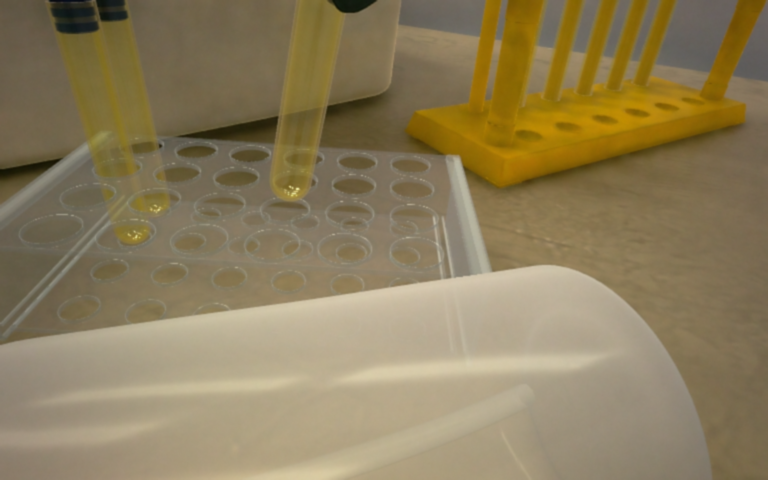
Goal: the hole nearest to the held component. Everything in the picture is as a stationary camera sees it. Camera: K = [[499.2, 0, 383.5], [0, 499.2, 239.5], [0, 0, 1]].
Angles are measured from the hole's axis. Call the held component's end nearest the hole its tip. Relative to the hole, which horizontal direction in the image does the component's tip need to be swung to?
Right
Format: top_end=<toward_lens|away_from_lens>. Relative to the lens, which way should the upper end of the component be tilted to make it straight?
top_end=toward_lens
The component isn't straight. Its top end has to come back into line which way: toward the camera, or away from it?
toward
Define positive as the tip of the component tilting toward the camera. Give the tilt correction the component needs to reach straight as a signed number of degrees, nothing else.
-3
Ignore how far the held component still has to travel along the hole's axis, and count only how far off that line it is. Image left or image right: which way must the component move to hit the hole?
Image left
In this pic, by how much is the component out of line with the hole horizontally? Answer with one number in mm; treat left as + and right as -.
-0.7 mm
